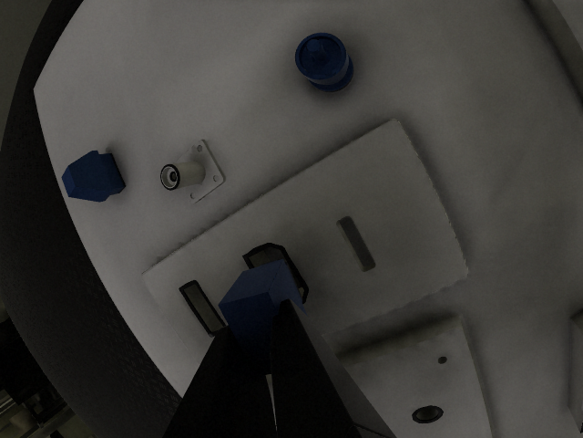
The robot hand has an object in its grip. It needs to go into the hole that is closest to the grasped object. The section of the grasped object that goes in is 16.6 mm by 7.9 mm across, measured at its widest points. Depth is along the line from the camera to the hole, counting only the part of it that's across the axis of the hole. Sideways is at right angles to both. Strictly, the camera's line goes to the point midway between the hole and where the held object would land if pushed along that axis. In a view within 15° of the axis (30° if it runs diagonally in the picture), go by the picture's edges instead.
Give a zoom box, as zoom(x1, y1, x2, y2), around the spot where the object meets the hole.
zoom(220, 200, 370, 350)
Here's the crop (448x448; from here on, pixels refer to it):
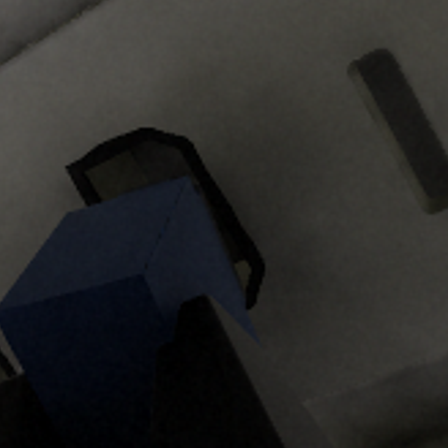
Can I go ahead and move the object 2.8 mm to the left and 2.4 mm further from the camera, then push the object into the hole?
No. Swing the object's back end 7° to the left and 6° further from the camera, pivoting on its leading end. Turn it 10° anticlockwise, as seen from its back end. Then make that move, and slide it straight in.
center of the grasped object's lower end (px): (187, 253)
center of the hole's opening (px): (170, 230)
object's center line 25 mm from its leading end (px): (130, 400)
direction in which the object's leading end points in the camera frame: [0.14, -0.23, 0.96]
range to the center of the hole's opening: 9.1 cm
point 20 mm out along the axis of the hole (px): (91, 326)
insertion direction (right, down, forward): [0.30, -0.24, 0.92]
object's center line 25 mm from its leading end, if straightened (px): (79, 395)
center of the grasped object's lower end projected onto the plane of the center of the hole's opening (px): (203, 232)
